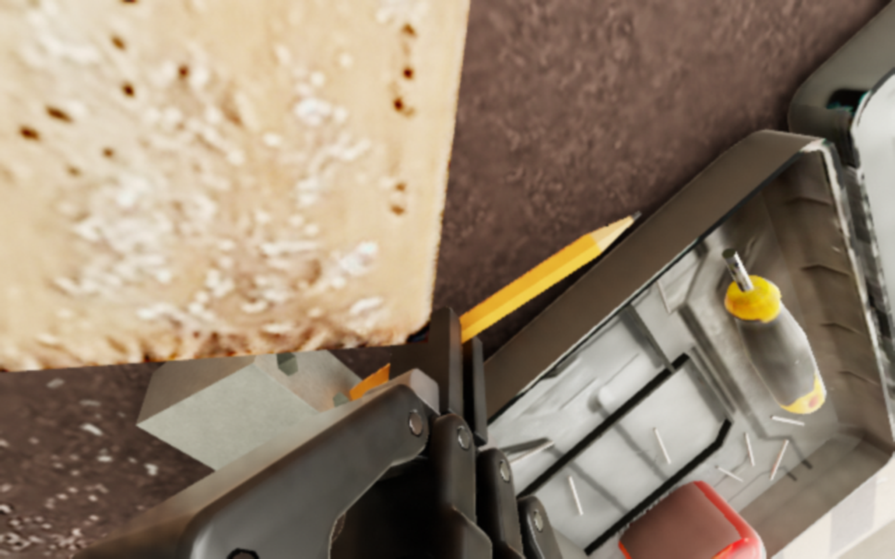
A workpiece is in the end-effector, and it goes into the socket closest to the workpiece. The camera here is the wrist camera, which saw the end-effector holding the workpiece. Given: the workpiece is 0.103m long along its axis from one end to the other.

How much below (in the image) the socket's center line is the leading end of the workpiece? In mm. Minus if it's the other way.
-0.2
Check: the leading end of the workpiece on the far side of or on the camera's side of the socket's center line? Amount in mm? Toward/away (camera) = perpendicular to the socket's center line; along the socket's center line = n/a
5.9 mm to the far side
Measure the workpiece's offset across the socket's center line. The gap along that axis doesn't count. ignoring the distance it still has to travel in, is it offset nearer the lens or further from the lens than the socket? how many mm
further from the lens, 5.9 mm
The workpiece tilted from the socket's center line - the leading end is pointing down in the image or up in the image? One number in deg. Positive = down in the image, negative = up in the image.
+8
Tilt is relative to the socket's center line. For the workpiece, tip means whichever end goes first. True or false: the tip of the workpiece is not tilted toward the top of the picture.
True
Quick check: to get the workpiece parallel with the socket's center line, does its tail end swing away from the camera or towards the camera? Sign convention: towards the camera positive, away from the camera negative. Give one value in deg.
+8
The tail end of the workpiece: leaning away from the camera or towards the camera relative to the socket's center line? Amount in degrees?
8° away
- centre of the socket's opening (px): (342, 405)
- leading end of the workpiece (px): (357, 397)
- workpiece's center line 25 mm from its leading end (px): (419, 356)
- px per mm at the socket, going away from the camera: 2.0
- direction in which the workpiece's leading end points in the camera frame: [-0.82, 0.55, 0.17]
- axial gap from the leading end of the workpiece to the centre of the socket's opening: 2.1 mm
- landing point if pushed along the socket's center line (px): (352, 400)
